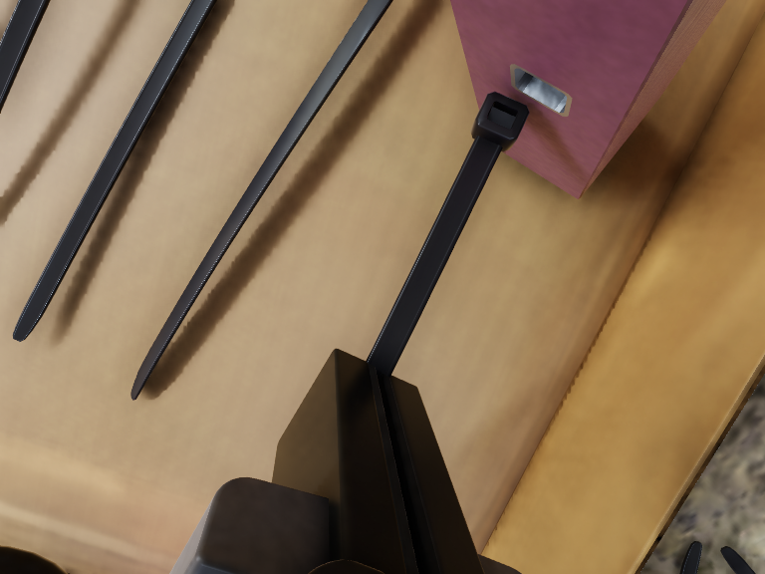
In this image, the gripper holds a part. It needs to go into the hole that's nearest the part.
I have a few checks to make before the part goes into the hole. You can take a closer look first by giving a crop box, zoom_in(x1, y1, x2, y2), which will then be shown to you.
zoom_in(380, 0, 620, 240)
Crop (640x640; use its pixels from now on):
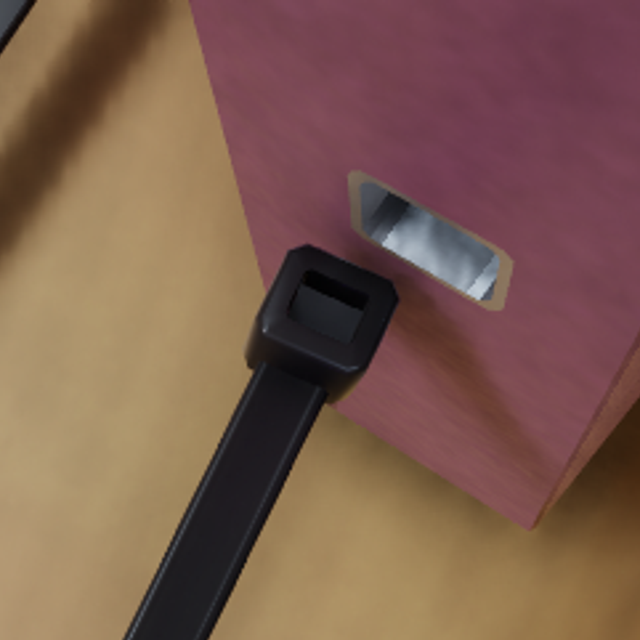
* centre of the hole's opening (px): (426, 243)
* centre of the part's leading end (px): (345, 274)
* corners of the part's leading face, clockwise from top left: (298, 227), (410, 284), (388, 317), (284, 264)
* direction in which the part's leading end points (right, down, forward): [0.47, -0.88, -0.07]
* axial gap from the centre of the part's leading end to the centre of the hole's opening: 1.5 mm
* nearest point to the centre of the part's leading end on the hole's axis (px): (409, 266)
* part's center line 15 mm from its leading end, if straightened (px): (195, 482)
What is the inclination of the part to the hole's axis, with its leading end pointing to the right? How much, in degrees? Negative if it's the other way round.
-7.5
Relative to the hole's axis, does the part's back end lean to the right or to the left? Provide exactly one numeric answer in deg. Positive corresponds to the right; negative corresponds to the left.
7.5
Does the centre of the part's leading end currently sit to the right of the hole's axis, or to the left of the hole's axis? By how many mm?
2.8 mm left
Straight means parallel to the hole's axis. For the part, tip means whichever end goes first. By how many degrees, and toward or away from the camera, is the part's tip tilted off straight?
6.6 degrees, away from the camera.
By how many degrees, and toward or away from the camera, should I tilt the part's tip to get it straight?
6.6 degrees, toward the camera.
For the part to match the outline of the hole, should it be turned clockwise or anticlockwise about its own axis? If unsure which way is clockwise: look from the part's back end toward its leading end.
anticlockwise
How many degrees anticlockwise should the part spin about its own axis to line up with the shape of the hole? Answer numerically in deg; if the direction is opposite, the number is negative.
13.1
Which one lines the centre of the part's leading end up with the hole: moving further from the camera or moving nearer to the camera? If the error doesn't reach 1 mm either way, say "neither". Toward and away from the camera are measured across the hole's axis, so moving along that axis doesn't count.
nearer
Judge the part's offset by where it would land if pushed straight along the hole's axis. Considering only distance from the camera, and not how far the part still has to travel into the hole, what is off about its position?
It is too far from the camera
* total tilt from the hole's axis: 9.9°
